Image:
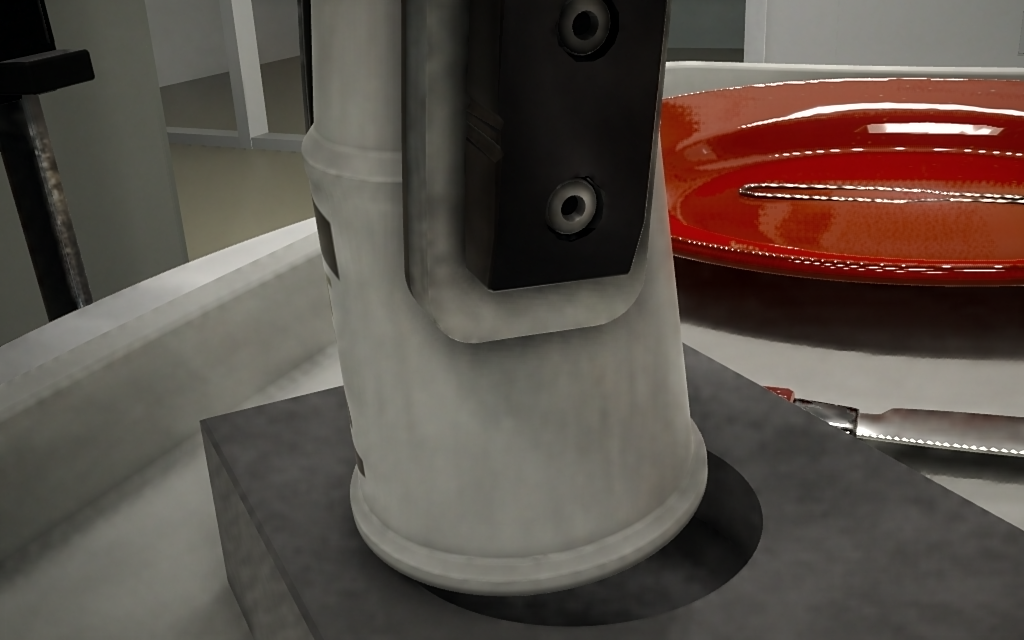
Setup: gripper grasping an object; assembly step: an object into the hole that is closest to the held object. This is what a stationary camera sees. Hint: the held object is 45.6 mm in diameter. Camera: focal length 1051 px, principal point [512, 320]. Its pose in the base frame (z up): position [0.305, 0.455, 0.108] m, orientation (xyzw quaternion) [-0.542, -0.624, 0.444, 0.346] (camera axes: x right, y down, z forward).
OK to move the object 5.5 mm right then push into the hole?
No. Tilt the object's rear end 4 degrees right and 6 degrees farther from the camera, pivoting on its lower end. Then make that move, and push it straight in.
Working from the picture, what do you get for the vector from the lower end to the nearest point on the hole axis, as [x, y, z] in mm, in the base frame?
[-0.1, 5.5, 0.0]
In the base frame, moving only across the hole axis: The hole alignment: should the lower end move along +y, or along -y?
+y
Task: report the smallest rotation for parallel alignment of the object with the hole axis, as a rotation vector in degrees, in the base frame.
[-3, -6, 0]
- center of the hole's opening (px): [572, 507]
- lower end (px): [528, 476]
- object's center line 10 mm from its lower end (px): [519, 410]
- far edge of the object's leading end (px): [526, 386]
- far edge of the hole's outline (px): [565, 422]
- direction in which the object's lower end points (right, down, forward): [0.12, 0.88, 0.45]
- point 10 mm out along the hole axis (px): [569, 439]
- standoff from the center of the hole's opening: 4.4 mm
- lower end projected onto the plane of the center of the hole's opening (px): [529, 505]
